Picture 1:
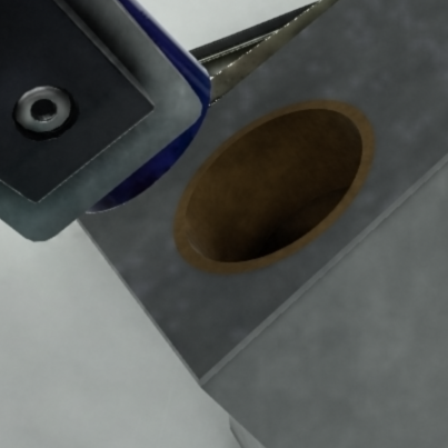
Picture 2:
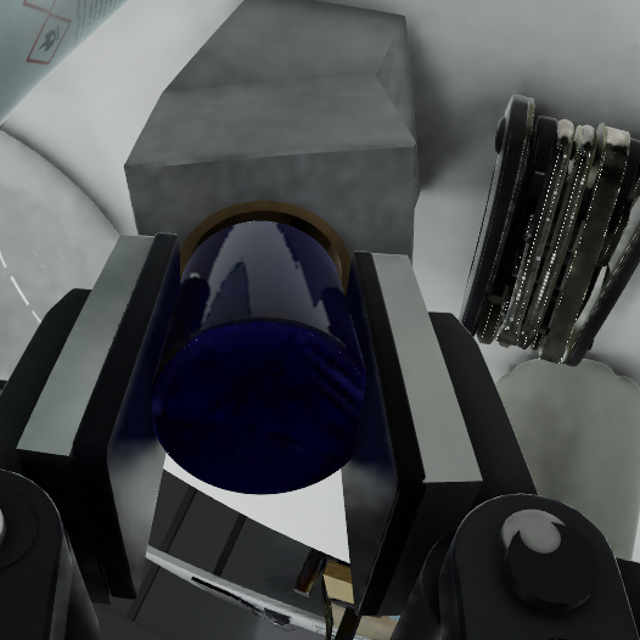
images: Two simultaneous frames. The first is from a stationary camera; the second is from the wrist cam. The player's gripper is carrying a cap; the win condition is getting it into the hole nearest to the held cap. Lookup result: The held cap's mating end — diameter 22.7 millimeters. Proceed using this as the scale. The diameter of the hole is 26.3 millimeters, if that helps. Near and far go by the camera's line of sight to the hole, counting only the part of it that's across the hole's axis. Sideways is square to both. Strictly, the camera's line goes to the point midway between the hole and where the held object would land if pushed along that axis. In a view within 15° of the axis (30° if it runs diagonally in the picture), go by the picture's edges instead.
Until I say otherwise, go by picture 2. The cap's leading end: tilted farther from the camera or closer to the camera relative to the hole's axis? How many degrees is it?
7.6° farther
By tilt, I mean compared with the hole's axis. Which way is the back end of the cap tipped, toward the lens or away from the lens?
Toward the lens
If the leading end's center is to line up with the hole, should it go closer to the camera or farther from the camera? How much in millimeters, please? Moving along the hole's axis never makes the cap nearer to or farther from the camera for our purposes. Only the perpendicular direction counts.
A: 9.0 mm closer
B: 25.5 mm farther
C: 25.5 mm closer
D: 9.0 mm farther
D
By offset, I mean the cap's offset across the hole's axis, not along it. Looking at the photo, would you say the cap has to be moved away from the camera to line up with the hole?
Yes
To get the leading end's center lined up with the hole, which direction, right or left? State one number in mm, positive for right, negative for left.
0.5
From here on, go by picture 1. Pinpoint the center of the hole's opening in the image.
[272, 181]
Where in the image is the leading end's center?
[137, 135]
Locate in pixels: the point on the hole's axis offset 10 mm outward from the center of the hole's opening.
[231, 128]
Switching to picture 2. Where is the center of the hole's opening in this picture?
[264, 279]
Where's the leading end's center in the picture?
[260, 295]
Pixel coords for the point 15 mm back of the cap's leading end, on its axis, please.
[261, 355]
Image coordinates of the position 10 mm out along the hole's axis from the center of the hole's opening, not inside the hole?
[264, 315]
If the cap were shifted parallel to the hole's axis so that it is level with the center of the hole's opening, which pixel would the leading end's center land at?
[261, 233]
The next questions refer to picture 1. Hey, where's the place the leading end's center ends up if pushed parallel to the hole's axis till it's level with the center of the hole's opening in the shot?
[217, 226]
